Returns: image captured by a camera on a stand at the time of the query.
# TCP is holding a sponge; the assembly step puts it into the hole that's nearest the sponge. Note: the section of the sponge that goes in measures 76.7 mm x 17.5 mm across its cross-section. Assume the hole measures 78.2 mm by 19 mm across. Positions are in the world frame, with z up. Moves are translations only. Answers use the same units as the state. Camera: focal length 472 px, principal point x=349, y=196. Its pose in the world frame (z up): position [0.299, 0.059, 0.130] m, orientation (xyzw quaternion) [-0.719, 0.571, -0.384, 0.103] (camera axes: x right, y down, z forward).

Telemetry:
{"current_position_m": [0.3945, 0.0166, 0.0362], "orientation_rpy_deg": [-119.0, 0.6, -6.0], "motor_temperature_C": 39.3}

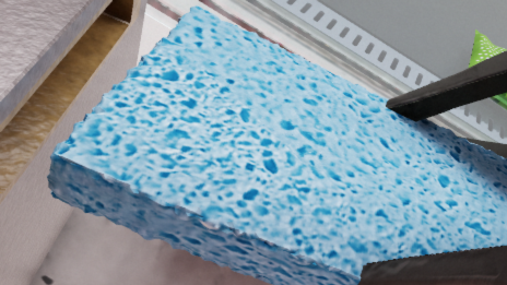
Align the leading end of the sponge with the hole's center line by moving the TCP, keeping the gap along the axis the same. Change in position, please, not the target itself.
[-0.0005, 0.0000, -0.0001]
